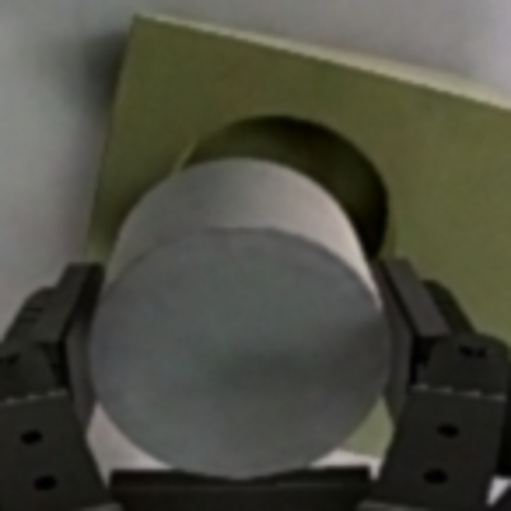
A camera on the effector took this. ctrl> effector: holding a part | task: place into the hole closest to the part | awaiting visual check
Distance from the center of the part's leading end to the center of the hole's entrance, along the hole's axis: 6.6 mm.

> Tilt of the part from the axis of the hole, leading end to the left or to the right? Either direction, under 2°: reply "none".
Left

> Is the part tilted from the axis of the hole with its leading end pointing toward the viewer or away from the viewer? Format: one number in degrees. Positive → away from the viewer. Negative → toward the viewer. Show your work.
If it were straight, the part would be seen about 19° from end-on
It's seen about 26° from end-on
Its tail end leans 26 - 19 = 7° away from the viewer, so its leading end points toward the viewer
So: -7

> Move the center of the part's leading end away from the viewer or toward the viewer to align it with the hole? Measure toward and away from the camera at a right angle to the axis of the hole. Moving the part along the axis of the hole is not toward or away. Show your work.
Leading end at [236, 275], hole at [274, 237]
Gap along the axis ≈ 6.6 mm
Pushed straight in, it lands at [239, 266]
Its miss has a component of 37.3 px away from the viewer
Scale that way ≈ 4.27 px/mm
Offset = 37.3 / 4.27 = 8.7 mm
So: Toward

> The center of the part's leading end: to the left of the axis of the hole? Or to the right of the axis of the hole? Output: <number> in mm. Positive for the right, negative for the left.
-5.8

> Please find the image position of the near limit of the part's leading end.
[269, 160]

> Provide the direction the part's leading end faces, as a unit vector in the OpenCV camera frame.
[-0.02, -0.33, 0.94]

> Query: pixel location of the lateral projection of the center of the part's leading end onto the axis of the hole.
[272, 245]

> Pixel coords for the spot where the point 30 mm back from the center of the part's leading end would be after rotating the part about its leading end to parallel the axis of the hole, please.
[220, 325]
